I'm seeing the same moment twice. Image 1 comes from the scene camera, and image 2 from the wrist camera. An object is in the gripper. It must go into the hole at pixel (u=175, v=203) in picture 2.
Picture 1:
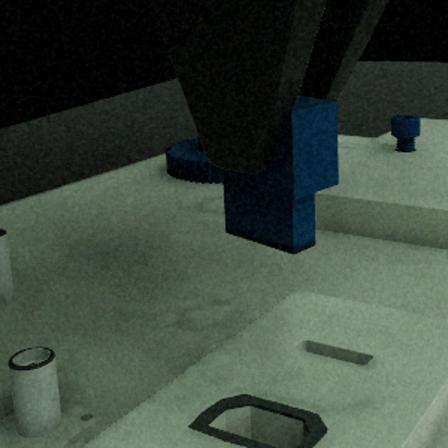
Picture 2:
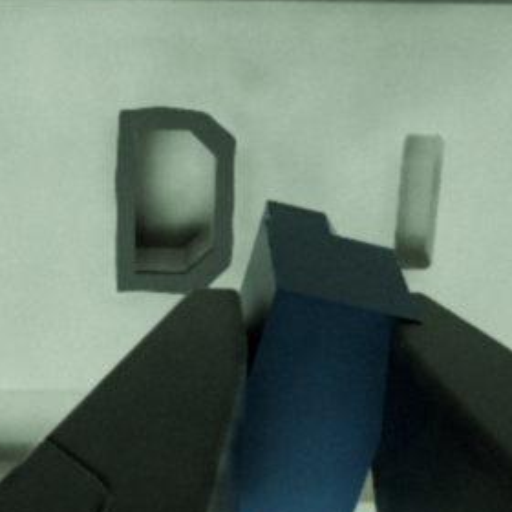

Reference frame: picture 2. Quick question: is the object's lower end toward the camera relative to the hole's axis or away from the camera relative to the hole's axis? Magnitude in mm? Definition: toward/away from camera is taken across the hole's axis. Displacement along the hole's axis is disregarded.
0 mm
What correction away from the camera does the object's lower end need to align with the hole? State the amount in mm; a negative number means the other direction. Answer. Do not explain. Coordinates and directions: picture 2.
0
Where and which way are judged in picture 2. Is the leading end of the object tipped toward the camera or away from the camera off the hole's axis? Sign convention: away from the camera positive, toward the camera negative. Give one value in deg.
0
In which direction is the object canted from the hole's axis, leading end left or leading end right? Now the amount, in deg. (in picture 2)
Right, 1 deg
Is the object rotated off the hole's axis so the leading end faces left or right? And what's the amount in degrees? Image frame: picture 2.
Right, 1 deg
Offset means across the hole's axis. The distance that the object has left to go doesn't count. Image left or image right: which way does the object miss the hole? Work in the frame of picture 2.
Image right
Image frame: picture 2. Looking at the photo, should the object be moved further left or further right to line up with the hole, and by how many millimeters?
Further left, 11 mm
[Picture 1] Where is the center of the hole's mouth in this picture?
(261, 423)
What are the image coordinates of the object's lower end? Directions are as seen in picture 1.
(275, 236)
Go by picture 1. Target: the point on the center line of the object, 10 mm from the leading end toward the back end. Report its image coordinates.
(273, 183)
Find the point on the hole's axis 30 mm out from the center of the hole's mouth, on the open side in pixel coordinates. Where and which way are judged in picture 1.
(255, 266)
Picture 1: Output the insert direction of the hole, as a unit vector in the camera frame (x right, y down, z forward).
[0.02, 0.98, 0.22]
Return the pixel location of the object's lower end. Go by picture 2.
(286, 292)
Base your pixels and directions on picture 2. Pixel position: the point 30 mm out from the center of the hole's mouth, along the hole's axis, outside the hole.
(179, 304)
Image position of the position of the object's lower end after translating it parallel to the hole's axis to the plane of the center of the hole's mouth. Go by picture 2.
(262, 187)
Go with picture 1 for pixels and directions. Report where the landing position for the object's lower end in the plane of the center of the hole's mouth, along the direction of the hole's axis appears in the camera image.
(281, 392)
